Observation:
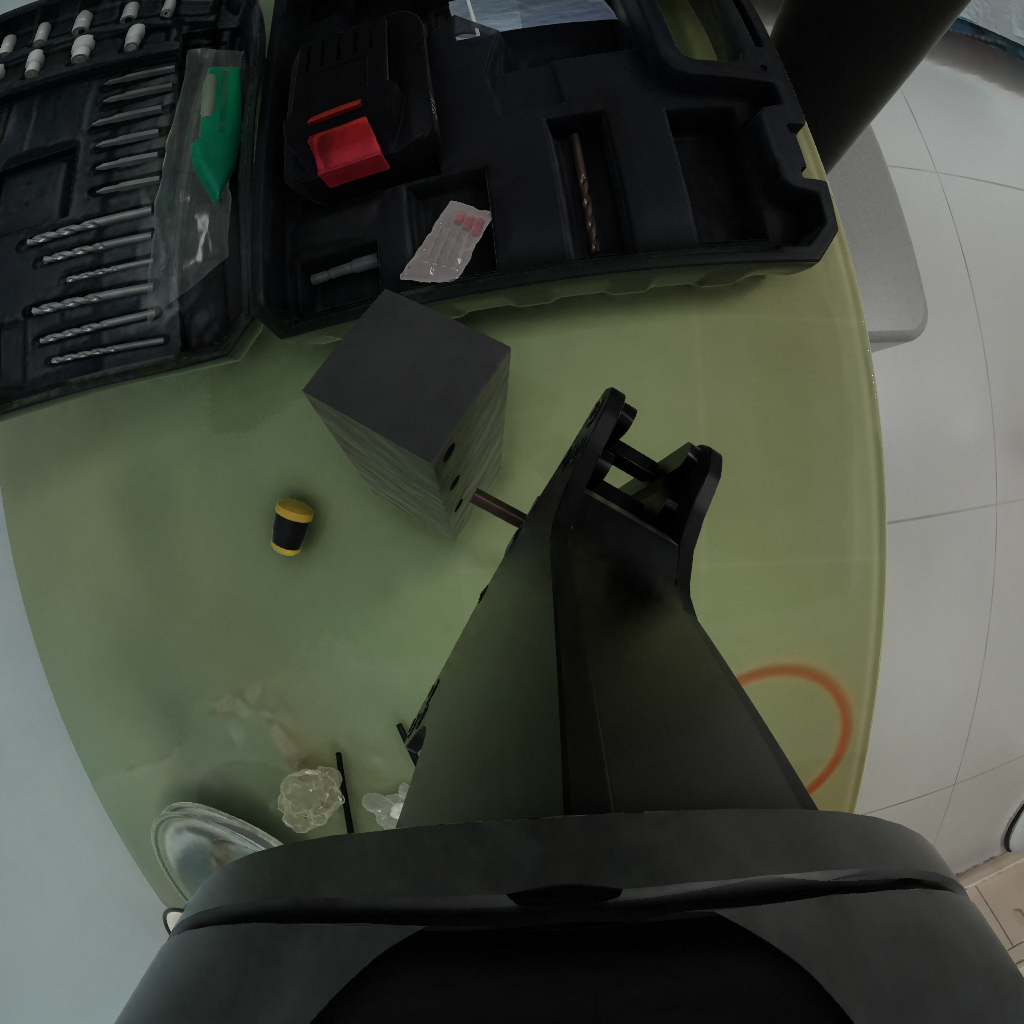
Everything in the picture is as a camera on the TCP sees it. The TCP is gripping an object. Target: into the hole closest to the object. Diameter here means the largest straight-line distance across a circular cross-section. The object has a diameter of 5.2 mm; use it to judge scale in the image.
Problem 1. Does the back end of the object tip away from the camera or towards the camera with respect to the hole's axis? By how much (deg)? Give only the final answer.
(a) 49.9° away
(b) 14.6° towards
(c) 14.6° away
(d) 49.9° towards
c
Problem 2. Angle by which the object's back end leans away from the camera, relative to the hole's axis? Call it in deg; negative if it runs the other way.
14.6
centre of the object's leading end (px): (473, 494)
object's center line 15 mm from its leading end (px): (514, 516)
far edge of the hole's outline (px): (456, 484)
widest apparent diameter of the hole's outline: 19 px
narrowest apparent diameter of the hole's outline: 4 px
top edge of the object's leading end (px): (476, 487)
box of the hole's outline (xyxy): [449, 474, 459, 491]
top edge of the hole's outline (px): (459, 474)
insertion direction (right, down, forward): [-0.87, -0.49, 0.08]
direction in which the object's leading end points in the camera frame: [-0.87, -0.47, -0.17]
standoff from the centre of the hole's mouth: 7 mm
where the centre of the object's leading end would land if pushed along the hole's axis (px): (454, 483)
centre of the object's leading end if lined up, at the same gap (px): (473, 493)
